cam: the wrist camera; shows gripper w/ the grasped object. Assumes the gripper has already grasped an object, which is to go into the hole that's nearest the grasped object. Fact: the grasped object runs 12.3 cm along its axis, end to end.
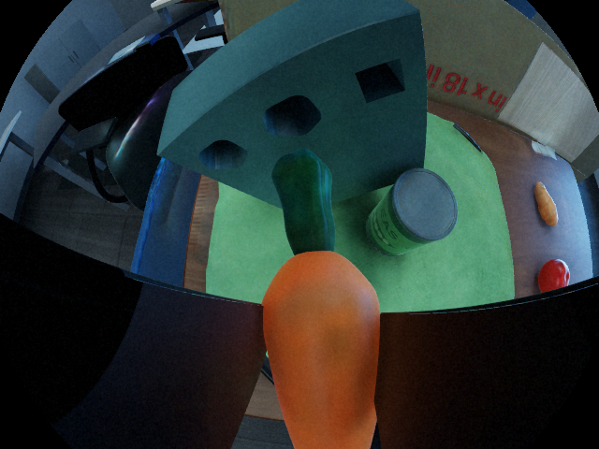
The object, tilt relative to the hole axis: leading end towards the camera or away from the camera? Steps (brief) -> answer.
If it were straight, the object would be seen about 57° from end-on
It's seen about 54° from end-on
Its tail end leans 57 - 54 = 3° towards the camera, so its leading end points away from the camera
Answer: away

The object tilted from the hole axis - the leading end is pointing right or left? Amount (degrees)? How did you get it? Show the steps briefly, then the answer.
Leading end at (298, 157)
50 mm back along its center line: (323, 332)
If it were straight, that would be at (328, 329)
The difference has a component of 5.5 px left
At about 3.98 px/mm, that's 5.5 / 3.98 = 1.4 mm
Its tail end leans asin(1.4 / 50) = 2° that way, so its leading end points right
Answer: right, 2°
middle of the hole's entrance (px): (292, 118)
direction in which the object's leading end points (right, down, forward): [-0.13, -0.94, 0.32]
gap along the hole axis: 16.9 mm
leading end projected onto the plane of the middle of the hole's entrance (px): (290, 119)
